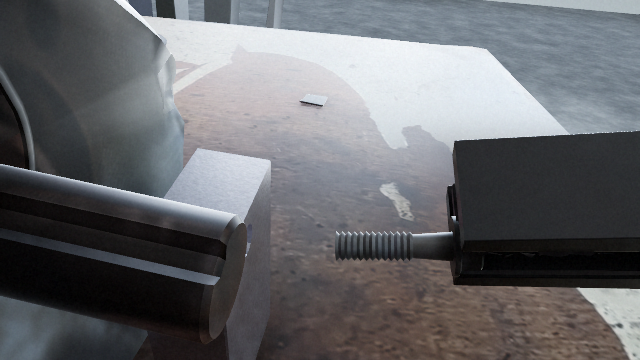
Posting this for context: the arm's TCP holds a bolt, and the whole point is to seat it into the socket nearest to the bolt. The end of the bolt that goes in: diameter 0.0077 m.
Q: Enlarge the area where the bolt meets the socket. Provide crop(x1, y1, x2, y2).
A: crop(200, 60, 500, 360)
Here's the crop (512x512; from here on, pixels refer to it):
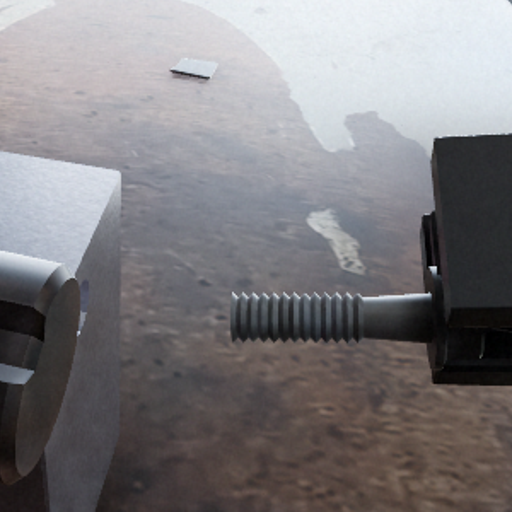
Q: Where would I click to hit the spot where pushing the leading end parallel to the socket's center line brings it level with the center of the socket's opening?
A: x=85, y=290
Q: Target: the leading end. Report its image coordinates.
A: x=233, y=317
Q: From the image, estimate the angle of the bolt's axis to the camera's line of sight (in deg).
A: 83°
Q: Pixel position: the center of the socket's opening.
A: x=80, y=308
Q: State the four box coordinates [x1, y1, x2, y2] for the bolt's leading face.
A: [230, 292, 236, 342]
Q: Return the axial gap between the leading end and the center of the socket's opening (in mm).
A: 24 mm
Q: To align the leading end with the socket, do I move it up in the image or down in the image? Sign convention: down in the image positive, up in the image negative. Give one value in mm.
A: 3
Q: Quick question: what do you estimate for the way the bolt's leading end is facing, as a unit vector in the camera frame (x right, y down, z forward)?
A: [-0.99, 0.02, 0.15]
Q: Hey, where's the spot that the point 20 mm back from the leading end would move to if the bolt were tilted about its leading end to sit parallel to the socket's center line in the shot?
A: x=360, y=340
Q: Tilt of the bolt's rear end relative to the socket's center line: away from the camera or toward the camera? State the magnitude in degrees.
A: Toward, 4°
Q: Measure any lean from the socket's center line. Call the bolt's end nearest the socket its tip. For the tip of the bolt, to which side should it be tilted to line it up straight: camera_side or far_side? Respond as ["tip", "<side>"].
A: ["tip", "camera_side"]
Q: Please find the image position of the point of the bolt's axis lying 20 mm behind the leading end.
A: x=363, y=318
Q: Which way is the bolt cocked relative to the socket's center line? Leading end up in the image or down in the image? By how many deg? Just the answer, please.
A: Down, 10°
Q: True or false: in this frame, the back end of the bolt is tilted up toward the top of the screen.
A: True
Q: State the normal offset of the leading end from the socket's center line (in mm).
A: 3 mm
